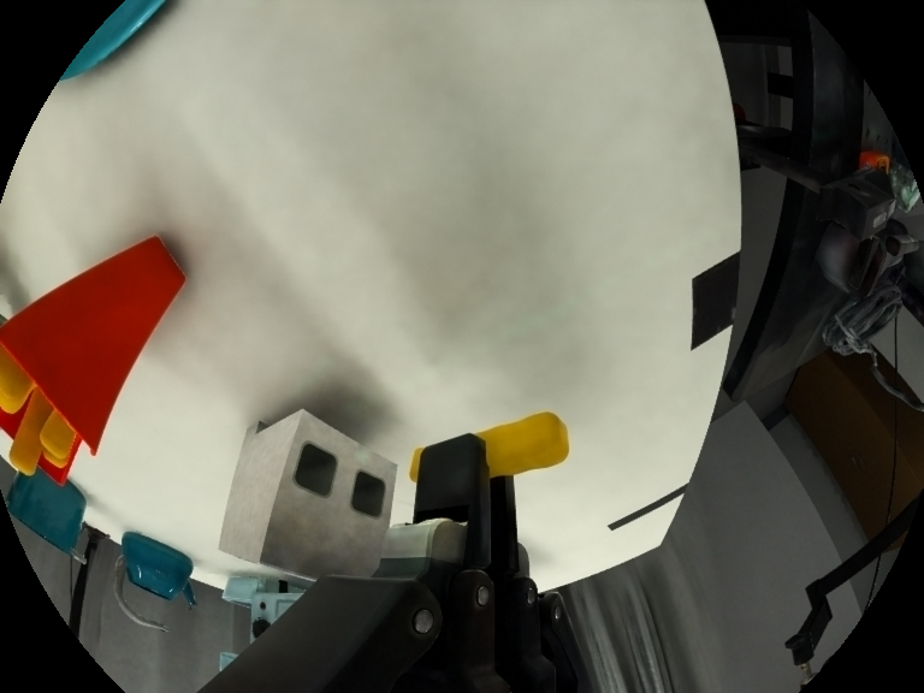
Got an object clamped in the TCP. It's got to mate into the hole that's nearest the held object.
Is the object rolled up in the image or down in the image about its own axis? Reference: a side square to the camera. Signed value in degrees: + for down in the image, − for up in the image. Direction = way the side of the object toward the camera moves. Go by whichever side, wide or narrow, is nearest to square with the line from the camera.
-30
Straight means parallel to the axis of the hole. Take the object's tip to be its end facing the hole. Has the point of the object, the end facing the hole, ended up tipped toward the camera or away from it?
Away from it
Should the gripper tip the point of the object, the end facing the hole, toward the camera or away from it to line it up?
Toward the camera
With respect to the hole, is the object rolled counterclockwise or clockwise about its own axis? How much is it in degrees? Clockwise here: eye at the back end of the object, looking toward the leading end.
Clockwise, 2 degrees
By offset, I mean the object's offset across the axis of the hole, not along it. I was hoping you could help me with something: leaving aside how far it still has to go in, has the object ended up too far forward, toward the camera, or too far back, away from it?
back
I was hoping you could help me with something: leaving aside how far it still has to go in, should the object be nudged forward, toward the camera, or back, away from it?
forward
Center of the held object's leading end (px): [418, 469]
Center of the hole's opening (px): [368, 494]
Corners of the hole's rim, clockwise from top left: [358, 468], [385, 482], [380, 519], [350, 507]
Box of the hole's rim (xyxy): [350, 468, 385, 519]
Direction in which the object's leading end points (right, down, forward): [-0.80, 0.36, 0.48]
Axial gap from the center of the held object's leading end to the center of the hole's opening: 24.9 mm
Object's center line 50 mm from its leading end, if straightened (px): [556, 429]
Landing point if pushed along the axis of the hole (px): [371, 480]
